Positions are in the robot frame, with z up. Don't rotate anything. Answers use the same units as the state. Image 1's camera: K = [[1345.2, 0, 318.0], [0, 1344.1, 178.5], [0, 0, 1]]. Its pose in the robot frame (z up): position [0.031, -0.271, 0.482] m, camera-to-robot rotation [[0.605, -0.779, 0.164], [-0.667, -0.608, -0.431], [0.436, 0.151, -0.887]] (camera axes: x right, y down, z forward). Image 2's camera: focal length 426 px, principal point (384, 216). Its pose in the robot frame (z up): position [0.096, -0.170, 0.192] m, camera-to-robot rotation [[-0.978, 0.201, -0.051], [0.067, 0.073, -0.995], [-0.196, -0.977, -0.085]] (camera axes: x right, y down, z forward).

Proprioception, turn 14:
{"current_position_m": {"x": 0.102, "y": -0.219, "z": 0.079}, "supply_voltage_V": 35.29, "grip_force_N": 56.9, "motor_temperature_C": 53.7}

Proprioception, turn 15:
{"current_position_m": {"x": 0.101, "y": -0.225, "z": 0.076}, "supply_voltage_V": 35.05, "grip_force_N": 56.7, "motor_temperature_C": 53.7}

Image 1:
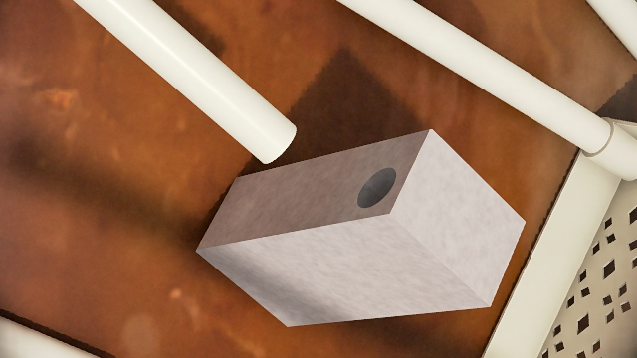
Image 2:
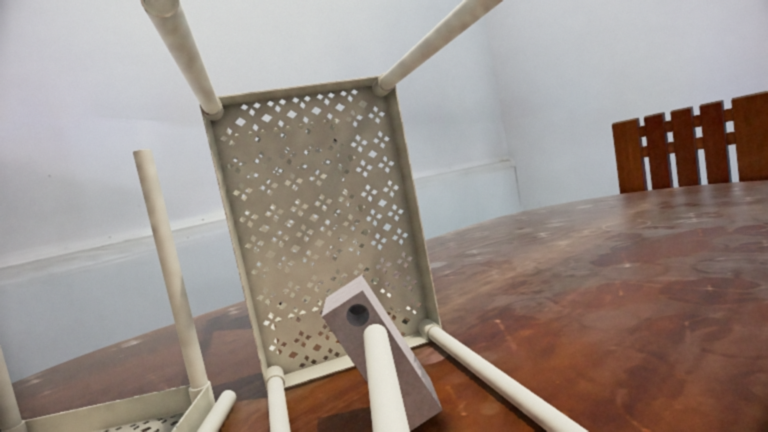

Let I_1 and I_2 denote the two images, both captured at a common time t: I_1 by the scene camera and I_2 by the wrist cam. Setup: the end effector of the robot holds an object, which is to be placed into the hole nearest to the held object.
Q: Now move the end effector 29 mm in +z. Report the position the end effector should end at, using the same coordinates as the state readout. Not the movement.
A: {"x": 0.101, "y": -0.225, "z": 0.105}

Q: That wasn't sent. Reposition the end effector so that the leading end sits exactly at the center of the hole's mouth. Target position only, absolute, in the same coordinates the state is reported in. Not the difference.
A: {"x": 0.111, "y": -0.260, "z": 0.081}
